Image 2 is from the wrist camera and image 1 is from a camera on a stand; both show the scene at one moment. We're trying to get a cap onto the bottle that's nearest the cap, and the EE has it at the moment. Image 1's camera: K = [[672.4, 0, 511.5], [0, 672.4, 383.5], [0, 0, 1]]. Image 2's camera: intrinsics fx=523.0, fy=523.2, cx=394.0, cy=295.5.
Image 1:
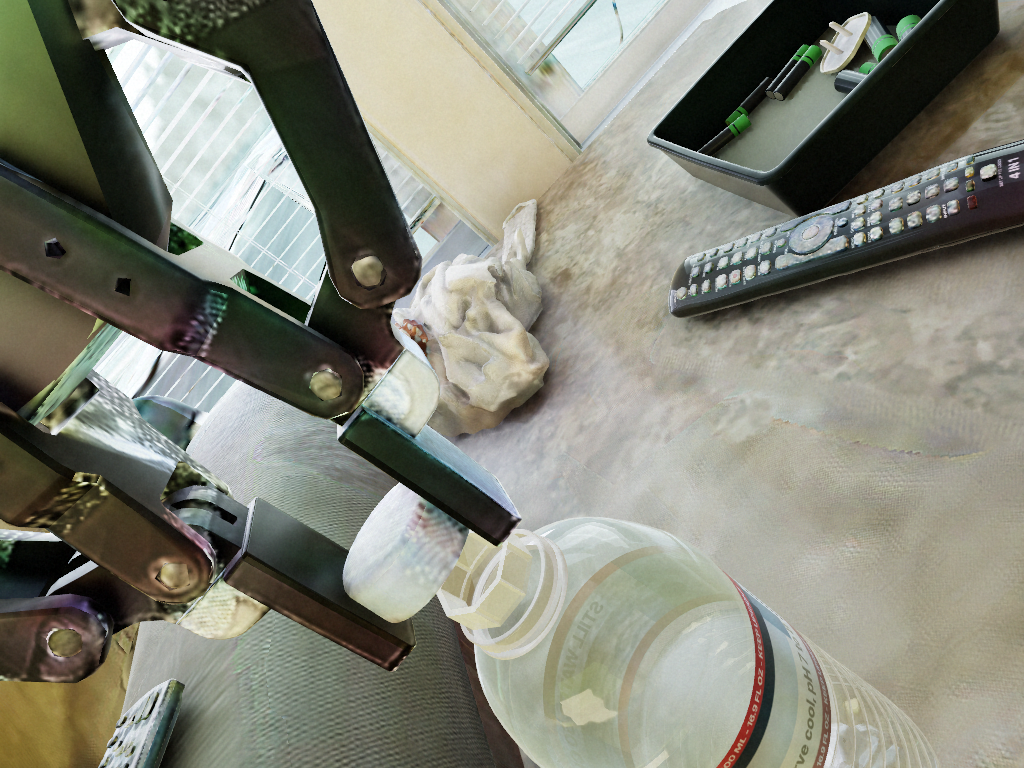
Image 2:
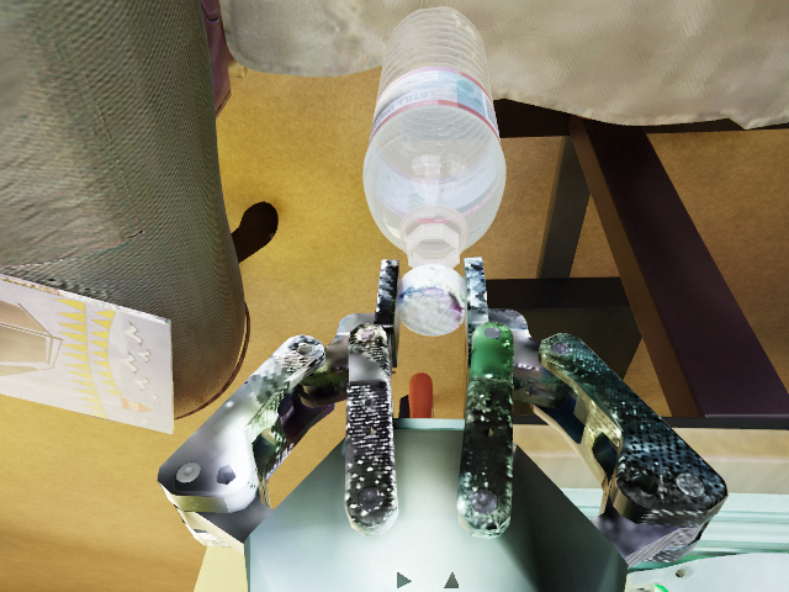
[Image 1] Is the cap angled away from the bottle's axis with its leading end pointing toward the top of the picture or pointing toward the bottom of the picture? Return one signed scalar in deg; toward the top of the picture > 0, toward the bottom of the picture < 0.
-3
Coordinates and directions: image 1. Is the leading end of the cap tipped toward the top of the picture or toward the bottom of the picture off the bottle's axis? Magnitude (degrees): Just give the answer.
3 deg down
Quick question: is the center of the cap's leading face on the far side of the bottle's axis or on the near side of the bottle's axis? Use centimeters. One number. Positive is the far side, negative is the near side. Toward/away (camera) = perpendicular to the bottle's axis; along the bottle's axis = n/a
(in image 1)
-0.5
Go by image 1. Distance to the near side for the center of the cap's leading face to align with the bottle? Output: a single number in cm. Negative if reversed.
-0.5
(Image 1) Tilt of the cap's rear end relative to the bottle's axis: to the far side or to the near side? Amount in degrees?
9 deg to the far side
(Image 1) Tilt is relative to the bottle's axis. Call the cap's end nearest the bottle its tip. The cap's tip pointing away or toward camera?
toward
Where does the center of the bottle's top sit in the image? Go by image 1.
(471, 567)
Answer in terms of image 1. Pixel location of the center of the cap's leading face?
(426, 557)
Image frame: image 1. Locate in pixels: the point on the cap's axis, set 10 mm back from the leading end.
(385, 531)
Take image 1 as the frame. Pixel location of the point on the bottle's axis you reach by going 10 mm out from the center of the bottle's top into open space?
(436, 547)
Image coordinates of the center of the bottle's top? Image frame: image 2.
(433, 256)
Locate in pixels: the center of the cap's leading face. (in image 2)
(432, 293)
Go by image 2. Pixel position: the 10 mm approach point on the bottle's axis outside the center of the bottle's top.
(433, 274)
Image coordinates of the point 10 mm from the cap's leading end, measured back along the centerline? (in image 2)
(432, 309)
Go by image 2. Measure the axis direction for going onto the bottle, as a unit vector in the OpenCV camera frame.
[0.05, -0.73, 0.68]
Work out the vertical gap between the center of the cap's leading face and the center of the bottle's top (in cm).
1.4
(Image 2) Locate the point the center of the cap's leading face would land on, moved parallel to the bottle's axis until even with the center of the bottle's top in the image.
(432, 267)
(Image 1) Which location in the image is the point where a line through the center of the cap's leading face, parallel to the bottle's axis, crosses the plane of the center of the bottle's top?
(478, 586)
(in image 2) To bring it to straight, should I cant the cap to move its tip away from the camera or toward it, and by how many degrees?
Tip toward the camera, 10°
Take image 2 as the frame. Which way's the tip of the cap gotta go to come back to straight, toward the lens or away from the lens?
Toward
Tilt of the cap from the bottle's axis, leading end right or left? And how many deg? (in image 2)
1 deg right
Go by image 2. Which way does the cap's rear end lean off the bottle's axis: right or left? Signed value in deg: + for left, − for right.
1
